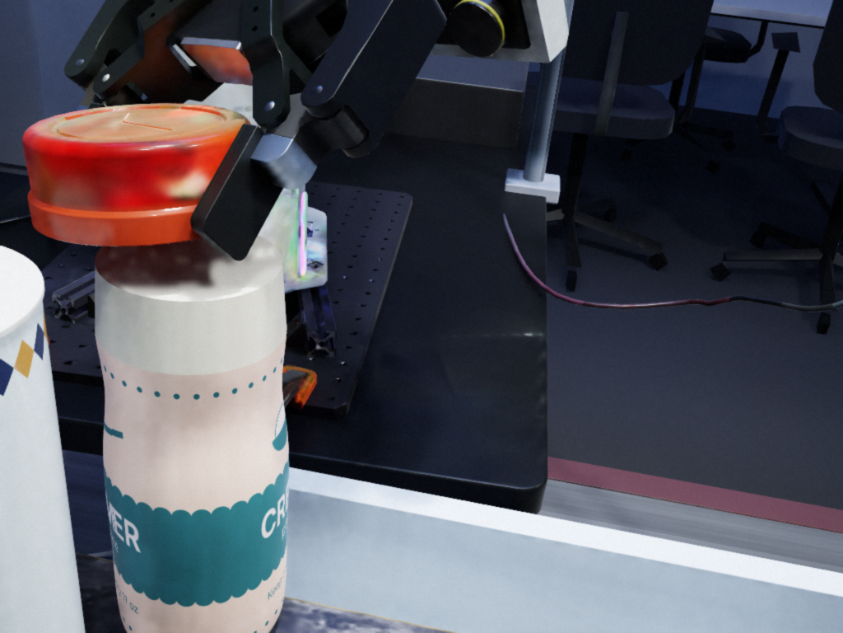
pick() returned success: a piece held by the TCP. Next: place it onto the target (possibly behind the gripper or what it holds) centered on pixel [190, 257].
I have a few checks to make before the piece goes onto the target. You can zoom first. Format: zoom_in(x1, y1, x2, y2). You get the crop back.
zoom_in(0, 80, 400, 480)
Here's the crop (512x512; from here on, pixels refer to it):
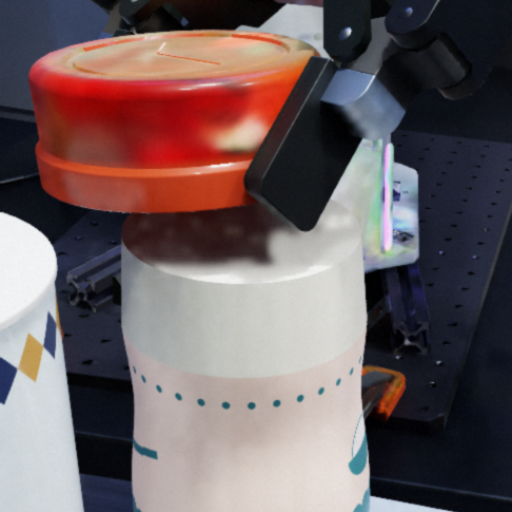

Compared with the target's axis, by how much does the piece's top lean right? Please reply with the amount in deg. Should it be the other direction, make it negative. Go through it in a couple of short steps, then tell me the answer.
Bottom at [194, 168]
30 mm back along its center line: [180, 55]
If it were straight, that would be at [188, 58]
The difference has a component of 7.5 px left
At about 4.1 px/mm, that's 7.5 / 4.1 = 1.8 mm
Its top leans asin(1.8 / 30) = 3° that way, so its bottom points right
Answer: -3

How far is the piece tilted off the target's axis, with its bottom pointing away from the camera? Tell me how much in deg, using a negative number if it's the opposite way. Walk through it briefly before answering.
Bottom at [194, 168]
30 mm back along its center line: [180, 55]
If it were straight, that would be at [188, 58]
The difference has a component of 4.3 px farther from the camera
At about 1.21 px/mm, that's 4.3 / 1.21 = 3.6 mm
Its top leans asin(3.6 / 30) = 7° that way, so its bottom points closer to the camera
Answer: -7

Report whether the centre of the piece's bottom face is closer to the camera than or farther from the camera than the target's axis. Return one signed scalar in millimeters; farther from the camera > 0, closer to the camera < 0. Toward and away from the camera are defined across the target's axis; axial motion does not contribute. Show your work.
Bottom at [194, 168], target at [244, 227]
Gap along the axis ≈ 13.0 mm
Pushed straight on, it lands at [196, 212]
Its miss has a component of 15.8 px farther from the camera
Scale that way ≈ 1.59 px/mm
Offset = 15.8 / 1.59 = 9.9 mm
Answer: 9.9
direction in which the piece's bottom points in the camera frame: [0.00, 0.92, 0.39]
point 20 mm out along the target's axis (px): [241, 157]
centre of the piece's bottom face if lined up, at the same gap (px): [242, 182]
